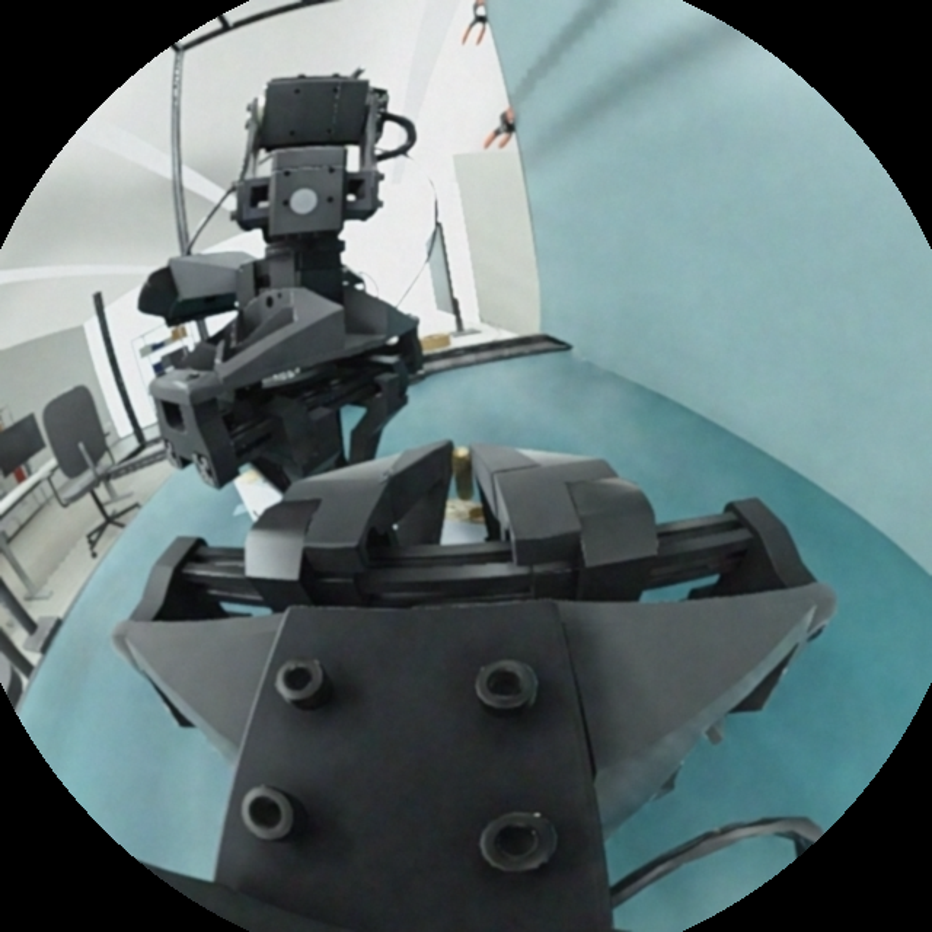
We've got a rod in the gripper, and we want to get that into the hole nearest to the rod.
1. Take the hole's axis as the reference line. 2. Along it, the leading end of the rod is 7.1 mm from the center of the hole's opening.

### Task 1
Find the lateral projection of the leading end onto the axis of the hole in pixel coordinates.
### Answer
[475, 499]
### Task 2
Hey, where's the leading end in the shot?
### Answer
[465, 497]
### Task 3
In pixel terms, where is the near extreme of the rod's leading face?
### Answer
[466, 502]
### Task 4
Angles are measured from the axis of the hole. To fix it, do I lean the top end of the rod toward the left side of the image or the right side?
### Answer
Left side
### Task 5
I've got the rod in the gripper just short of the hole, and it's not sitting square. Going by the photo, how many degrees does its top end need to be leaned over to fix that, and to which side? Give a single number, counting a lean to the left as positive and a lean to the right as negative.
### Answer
3°
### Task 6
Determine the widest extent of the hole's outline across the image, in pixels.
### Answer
18 px
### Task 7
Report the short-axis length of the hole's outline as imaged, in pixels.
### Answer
11 px
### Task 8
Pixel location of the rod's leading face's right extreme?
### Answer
[474, 496]
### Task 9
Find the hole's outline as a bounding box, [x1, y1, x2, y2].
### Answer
[468, 507, 486, 518]
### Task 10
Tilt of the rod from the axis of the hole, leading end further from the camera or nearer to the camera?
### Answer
further
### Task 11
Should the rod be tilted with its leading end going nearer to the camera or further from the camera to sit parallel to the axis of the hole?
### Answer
nearer
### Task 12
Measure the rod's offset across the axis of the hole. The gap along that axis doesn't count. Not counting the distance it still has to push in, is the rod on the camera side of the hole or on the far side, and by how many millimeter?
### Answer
On the far side, 3 mm.
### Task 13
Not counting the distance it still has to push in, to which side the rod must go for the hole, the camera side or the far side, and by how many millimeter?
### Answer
To the camera side, 3 mm.
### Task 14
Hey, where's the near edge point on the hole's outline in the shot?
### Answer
[478, 518]
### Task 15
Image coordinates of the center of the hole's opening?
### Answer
[477, 512]
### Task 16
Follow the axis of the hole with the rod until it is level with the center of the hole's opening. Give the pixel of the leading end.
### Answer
[468, 510]
